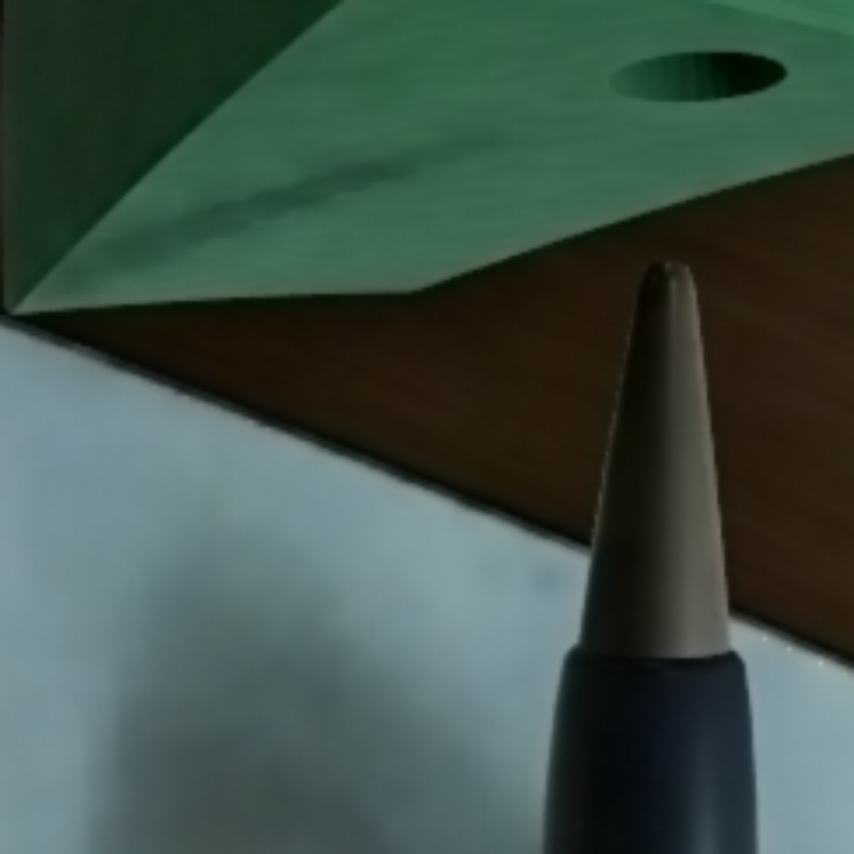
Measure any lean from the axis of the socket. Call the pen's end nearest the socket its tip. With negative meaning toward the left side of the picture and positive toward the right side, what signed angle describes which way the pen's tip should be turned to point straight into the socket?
-7°

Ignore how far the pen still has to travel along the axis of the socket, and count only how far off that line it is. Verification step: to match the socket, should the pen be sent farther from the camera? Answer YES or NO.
NO

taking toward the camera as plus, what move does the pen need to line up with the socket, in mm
+2.5 mm

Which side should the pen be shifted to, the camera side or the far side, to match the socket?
The camera side, 2.5 mm.

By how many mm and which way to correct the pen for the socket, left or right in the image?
1.6 mm right

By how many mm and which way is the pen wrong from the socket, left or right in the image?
1.6 mm left

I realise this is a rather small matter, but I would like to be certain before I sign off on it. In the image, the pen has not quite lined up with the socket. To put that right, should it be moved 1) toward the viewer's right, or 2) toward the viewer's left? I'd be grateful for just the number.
1
